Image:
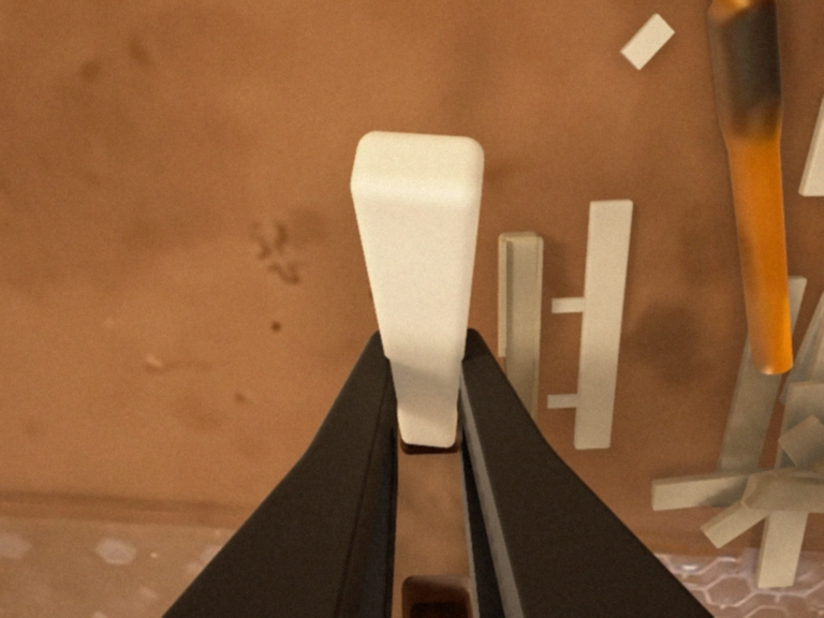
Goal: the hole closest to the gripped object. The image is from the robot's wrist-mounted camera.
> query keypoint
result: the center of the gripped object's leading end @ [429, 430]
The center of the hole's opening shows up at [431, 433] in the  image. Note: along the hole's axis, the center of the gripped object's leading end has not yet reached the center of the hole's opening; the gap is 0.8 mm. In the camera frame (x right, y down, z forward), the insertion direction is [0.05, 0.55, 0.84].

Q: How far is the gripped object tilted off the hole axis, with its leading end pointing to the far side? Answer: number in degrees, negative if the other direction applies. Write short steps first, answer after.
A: If it were straight, the gripped object would be seen about 22° from end-on
It's seen about 15° from end-on
Its tail end leans 22 - 15 = 7° to the near side, so its leading end points to the far side
Answer: +7
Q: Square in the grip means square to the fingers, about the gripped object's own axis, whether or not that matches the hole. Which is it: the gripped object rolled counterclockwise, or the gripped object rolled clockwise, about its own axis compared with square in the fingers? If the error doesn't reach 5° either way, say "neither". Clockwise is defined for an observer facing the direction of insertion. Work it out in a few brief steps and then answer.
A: Across its leading end, its midline runs from [403, 428] to [455, 433]
Square in the fingers, that would run from [402, 431] to [455, 430]
So it's rolled about 7° clockwise
Answer: clockwise
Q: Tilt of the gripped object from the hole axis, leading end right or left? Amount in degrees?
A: 0°
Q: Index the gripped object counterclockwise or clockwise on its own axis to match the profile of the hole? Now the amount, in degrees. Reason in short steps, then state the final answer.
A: Across its leading end, its midline runs from [403, 428] to [455, 433]
Matched to the hole, that would run from [402, 431] to [455, 429]
So it's rolled about 8° clockwise
Answer: counterclockwise, 8°
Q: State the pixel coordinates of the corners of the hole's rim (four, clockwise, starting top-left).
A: [399, 414], [460, 412], [463, 452], [400, 455]
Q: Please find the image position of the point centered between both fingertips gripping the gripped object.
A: [425, 354]
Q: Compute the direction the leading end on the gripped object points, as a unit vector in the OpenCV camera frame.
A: [0.04, 0.43, 0.90]
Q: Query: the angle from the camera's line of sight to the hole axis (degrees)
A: 22°
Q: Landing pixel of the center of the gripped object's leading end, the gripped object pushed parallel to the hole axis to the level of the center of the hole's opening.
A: [429, 432]
